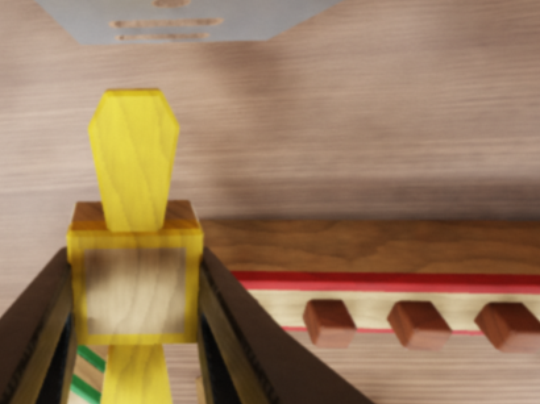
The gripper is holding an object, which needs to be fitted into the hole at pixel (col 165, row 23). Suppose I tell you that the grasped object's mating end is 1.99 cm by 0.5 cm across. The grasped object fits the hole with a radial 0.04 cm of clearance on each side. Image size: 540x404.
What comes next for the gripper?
Tilt the object's tail end 13° closer to the camera, pivoting on its leading end. Turn it 3° counterclockwise, as seen from its tail end. Move the object 7.0 mm right and 3.7 mm closer to the camera. Then push it straight in.
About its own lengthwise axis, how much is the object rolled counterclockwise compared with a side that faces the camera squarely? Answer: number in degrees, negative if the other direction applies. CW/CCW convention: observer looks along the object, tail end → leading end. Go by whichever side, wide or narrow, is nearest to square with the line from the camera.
-2
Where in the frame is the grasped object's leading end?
(133, 89)
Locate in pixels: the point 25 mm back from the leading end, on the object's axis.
(134, 196)
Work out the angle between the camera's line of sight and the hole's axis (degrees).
77
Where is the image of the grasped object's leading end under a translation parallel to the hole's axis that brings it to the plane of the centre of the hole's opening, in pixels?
(132, 28)
